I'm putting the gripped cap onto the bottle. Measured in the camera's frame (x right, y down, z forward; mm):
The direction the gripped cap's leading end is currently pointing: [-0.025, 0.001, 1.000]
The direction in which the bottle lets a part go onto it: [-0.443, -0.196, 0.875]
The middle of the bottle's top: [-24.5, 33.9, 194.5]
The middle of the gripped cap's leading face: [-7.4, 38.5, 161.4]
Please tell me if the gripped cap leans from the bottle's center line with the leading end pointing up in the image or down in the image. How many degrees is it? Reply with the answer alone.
13 deg down

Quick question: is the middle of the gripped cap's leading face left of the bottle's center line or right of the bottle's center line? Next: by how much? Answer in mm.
0.5 mm right

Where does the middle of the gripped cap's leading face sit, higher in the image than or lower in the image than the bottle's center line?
Higher

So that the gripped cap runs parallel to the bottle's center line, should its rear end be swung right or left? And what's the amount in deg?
24 deg right
